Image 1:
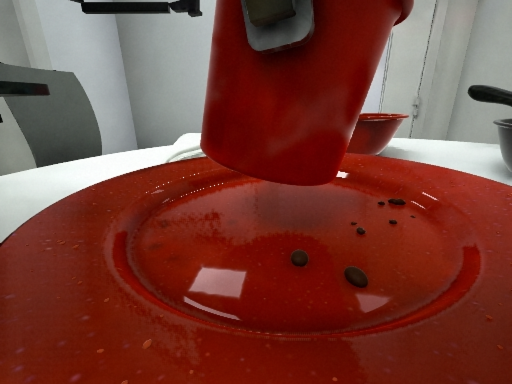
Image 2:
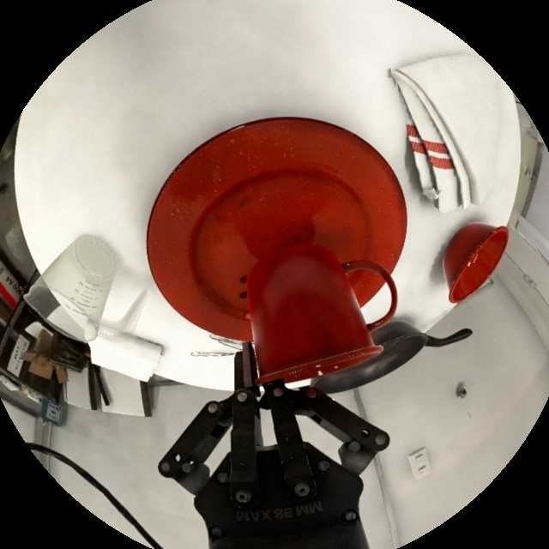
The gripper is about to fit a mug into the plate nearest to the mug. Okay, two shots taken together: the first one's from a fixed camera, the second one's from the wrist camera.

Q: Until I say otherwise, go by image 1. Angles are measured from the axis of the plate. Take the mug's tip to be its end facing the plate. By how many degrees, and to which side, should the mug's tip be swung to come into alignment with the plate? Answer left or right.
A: 13 degrees, right

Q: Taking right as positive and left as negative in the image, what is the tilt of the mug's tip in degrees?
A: -13°

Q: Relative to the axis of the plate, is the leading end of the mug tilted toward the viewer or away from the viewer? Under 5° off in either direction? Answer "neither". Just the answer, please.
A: neither

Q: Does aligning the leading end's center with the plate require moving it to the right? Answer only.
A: yes

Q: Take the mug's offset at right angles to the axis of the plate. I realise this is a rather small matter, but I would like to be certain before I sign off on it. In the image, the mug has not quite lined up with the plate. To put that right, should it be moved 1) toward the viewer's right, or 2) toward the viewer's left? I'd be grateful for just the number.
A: 1

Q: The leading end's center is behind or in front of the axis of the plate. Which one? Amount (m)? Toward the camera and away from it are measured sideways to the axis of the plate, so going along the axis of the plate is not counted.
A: in front, 0.0003 m

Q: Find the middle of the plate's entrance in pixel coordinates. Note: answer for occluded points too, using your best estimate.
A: (269, 189)

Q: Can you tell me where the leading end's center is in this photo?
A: (268, 159)

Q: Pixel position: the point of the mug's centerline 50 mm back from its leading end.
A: (290, 67)

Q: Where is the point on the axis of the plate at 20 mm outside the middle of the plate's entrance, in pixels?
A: (269, 157)

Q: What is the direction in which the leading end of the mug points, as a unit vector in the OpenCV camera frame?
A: [-0.21, 0.90, 0.38]

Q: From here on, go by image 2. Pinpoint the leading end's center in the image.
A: (293, 275)

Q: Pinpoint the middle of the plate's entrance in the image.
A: (289, 262)

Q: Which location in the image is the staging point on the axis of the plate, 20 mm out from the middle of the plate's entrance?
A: (294, 277)

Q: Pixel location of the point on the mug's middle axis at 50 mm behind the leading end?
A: (309, 331)

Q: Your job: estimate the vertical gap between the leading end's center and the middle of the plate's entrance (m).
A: 0.0190 m

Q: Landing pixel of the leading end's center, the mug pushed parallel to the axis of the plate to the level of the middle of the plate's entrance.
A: (288, 261)

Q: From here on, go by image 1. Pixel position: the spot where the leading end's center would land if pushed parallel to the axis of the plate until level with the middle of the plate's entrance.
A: (267, 190)

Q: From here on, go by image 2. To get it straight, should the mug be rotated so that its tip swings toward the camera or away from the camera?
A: Away from the camera

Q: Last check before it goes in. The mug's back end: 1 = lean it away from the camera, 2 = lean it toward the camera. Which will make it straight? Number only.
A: 2
